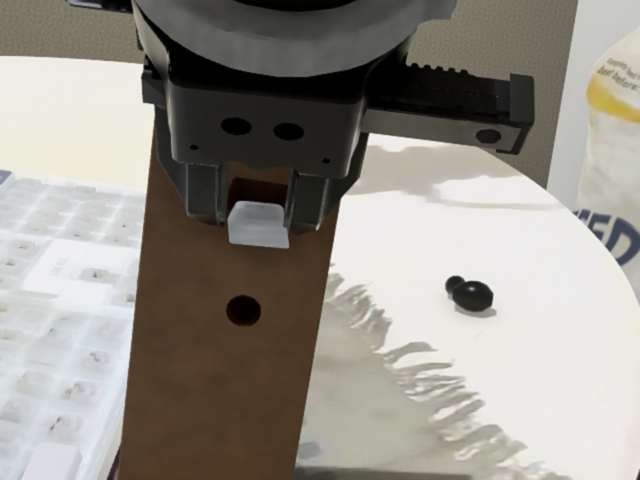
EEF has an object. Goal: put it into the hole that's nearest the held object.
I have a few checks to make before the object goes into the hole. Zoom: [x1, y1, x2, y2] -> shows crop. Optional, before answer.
[190, 120, 350, 280]
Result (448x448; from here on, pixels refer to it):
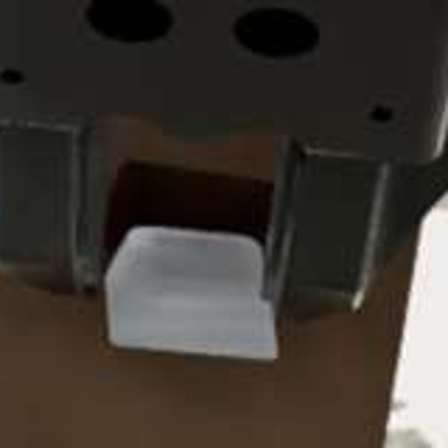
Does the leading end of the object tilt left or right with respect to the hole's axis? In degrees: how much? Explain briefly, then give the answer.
Leading end at (189,252)
10 mm back along its center line: (195,296)
If it were straight, that would be at (181,288)
The difference has a component of 15.7 px right
At about 10.39 px/mm, that's 15.7 / 10.39 = 1.5 mm
Its back end leans asin(1.5 / 10) = 9° that way, so its leading end points left
Answer: Left, 9 deg
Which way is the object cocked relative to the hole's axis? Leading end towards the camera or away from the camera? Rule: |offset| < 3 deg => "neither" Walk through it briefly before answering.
If it were straight, the object would be seen about 21° from end-on
It's seen about 25° from end-on
Its back end leans 25 - 21 = 4° away from the camera, so its leading end points towards the camera
Answer: Towards
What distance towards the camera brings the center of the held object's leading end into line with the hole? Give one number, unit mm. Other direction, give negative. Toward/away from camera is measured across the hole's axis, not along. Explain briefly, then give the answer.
Leading end at (189,252), hole at (195,218)
Gap along the axis ≈ 8.3 mm
Pushed straight in, it lands at (195,224)
Its miss has a component of 5.7 px away from the camera
Scale that way ≈ 9.23 px/mm
Offset = 5.7 / 9.23 = 0.6 mm
Answer: +0.6
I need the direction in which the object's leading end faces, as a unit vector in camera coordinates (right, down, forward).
[-0.11, -0.45, 0.89]
